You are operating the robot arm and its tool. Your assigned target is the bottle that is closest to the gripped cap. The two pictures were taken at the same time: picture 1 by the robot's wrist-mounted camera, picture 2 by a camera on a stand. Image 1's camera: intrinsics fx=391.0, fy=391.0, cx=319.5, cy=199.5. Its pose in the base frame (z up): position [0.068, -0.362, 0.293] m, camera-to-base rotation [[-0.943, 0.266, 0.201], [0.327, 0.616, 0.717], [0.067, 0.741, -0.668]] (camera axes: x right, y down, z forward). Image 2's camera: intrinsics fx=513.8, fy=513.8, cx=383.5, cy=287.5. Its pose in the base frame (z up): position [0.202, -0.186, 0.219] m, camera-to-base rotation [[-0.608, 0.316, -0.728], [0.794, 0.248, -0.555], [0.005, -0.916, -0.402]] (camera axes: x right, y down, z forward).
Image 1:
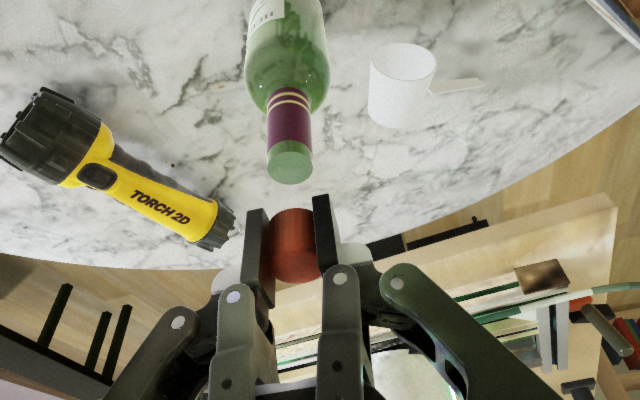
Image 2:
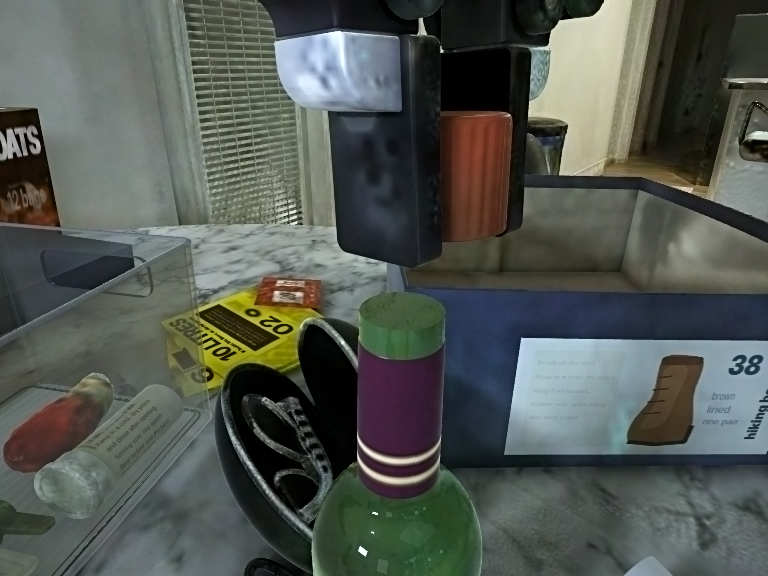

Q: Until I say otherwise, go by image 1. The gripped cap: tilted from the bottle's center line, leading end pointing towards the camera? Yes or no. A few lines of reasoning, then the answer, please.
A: If it were straight, the gripped cap would be seen about 52° from end-on
It's seen about 48° from end-on
Its tail end leans 52 - 48 = 4° towards the camera, so its leading end points away from the camera
Answer: no

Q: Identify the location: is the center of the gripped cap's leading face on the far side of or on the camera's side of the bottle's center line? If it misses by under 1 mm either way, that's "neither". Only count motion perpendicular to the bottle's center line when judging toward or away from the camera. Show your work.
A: Image 1: leading end at [296, 226], bottle at [290, 169]
Image 2: leading end at [445, 226], bottle at [402, 309]
Let g be the gap along the axis, d the offset away from image 1's camera, and s the offset to the right in image 1
s ≈ 1.9 mm
In image 1 it looks 24.9 mm out along the axis: 0.69 g + 0.73 d - 0.01 s = 24.9
In image 2 it looks 17.0 mm out along the axis: 0.9 g - 0.36 d + 0.25 s = 17.0
Solving: g = 23.2 mm, d = 12.2 mm
Answer: far side

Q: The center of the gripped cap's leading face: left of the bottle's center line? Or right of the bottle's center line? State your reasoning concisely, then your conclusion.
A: Leading end at [296, 226], bottle at [290, 169]
Gap along the axis ≈ 23.3 mm
Pushed straight on, it lands at [294, 187]
Its miss has a component of 4.1 px right
Scale that way ≈ 2.18 px/mm
Offset = 4.1 / 2.18 = 1.9 mm
Answer: right

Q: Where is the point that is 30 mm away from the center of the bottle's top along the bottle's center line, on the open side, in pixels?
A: [291, 220]

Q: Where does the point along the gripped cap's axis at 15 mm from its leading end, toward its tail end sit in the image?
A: [297, 254]

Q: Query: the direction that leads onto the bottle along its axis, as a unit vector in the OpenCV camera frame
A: [-0.07, -0.74, 0.67]

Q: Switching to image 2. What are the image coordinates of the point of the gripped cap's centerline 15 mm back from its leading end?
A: [447, 150]

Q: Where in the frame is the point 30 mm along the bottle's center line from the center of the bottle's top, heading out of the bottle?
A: [405, 183]

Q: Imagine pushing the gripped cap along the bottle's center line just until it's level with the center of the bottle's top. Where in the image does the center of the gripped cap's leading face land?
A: [439, 328]

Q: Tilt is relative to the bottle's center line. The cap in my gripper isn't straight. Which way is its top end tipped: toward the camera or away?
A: Away from the camera.
